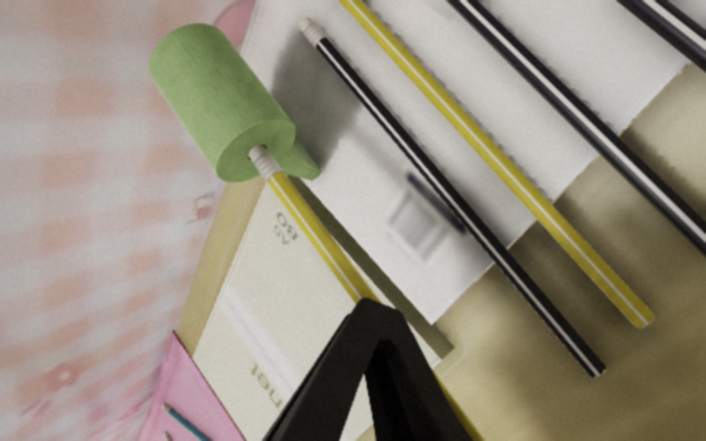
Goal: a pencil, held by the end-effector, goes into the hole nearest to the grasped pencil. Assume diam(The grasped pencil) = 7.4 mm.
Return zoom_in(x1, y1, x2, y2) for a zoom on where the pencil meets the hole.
zoom_in(190, 100, 330, 240)
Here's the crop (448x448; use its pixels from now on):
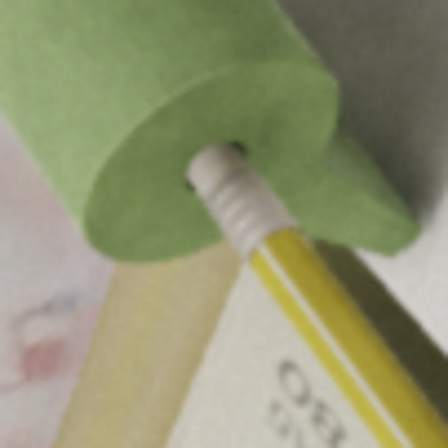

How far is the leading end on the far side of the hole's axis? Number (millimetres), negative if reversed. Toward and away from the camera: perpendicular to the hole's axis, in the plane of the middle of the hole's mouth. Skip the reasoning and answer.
-2.6

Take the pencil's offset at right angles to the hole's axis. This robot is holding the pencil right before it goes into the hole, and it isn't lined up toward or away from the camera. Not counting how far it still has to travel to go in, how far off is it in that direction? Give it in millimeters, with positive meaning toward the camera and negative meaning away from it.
+2.6 mm

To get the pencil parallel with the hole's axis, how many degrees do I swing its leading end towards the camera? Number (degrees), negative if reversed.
6
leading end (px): [210, 160]
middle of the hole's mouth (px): [216, 167]
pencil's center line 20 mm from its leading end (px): [298, 279]
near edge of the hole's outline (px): [205, 151]
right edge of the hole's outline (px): [246, 146]
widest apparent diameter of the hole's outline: 72 px
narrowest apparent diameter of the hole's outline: 36 px
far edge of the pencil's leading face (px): [220, 174]
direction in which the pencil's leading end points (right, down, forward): [-0.58, -0.73, 0.36]

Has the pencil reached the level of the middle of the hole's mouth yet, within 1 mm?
yes
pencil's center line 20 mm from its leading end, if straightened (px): [302, 287]
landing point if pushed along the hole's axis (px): [209, 158]
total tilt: 6 degrees
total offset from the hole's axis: 2.6 mm
